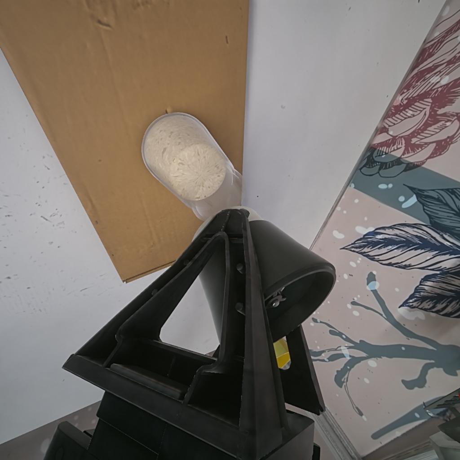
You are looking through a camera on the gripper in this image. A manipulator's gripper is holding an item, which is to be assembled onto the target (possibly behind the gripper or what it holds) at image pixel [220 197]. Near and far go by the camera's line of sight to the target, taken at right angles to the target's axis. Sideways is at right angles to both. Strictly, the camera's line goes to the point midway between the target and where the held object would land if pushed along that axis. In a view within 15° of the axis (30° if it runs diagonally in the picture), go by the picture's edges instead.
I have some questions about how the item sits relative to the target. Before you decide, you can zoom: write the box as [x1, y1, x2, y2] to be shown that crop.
[110, 140, 340, 370]
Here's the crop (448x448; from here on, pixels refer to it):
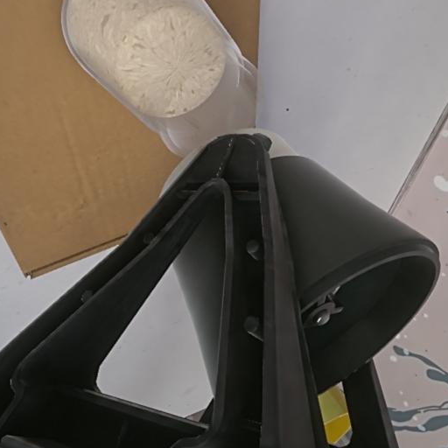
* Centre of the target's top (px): [214, 111]
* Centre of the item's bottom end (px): [227, 191]
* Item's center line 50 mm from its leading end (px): [325, 322]
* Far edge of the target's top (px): [239, 143]
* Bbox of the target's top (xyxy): [159, 56, 265, 160]
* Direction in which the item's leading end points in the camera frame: [-0.48, -0.61, 0.64]
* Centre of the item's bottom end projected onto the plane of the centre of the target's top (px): [191, 143]

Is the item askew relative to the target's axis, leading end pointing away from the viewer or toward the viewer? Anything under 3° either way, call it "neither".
neither

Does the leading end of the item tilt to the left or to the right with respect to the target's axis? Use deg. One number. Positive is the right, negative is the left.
1

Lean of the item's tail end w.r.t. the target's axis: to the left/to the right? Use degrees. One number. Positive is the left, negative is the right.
1

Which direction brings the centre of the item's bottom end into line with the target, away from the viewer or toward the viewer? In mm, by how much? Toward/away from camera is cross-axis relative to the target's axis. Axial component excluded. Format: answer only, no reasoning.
Toward, 5 mm

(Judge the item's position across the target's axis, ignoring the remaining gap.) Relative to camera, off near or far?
Far
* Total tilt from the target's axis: 1°
